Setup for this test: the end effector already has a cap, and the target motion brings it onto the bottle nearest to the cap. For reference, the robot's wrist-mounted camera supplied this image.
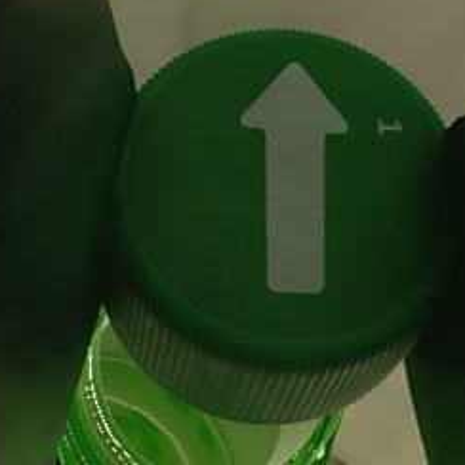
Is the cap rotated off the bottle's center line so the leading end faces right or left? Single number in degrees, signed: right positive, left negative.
7
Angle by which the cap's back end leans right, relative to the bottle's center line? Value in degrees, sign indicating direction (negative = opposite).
-7
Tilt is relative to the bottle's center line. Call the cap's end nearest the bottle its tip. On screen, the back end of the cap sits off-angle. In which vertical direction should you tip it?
Down
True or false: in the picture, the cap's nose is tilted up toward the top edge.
False
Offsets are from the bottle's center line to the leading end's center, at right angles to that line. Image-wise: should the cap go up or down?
Down
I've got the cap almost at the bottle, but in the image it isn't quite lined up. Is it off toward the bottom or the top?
top
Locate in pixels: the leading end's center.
(271, 240)
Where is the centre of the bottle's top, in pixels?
(223, 345)
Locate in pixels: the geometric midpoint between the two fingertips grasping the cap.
(288, 102)
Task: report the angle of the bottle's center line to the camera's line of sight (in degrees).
20
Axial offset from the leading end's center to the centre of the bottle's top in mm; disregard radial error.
9.0 mm
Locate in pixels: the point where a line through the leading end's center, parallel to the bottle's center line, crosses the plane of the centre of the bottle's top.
(245, 276)
